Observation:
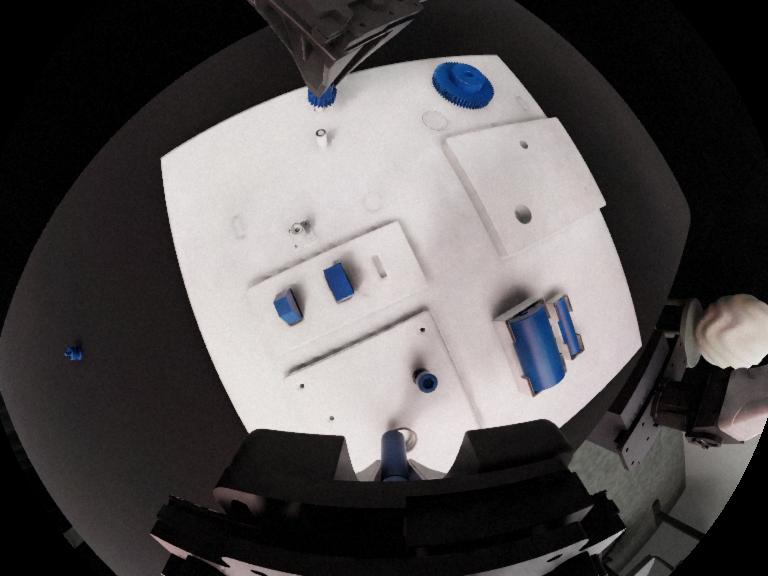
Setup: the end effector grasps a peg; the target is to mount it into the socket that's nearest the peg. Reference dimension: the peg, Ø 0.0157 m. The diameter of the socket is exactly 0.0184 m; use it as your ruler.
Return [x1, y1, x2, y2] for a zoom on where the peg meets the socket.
[340, 370, 460, 490]
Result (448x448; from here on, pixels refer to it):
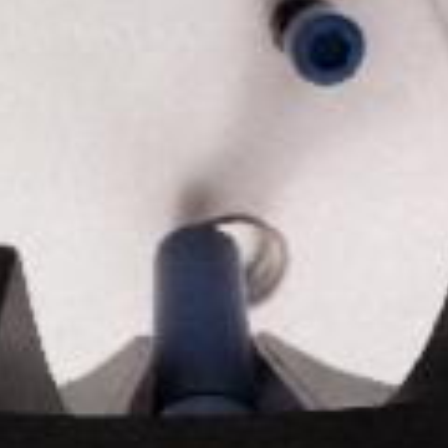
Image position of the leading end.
(197, 259)
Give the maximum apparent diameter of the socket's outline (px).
98
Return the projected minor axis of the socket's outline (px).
82
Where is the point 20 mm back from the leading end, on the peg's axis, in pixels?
(200, 321)
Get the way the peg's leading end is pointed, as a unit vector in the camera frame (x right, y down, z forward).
[0.01, -0.01, 1.00]
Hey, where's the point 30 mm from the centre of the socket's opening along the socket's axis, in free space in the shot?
(265, 340)
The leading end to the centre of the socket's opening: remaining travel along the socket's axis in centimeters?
1.0 cm
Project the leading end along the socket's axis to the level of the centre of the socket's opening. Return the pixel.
(190, 238)
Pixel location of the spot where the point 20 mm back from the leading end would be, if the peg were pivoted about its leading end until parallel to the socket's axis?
(215, 310)
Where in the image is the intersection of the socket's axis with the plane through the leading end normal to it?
(243, 287)
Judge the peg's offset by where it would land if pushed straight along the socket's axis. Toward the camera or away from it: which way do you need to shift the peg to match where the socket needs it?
Away
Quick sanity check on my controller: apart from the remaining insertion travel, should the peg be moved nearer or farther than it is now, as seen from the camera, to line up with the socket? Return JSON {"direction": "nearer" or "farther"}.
{"direction": "farther"}
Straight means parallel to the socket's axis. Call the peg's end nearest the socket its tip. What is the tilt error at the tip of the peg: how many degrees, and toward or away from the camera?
3° toward the camera
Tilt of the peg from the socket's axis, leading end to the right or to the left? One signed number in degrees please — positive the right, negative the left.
+8
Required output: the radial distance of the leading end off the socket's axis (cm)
1.1
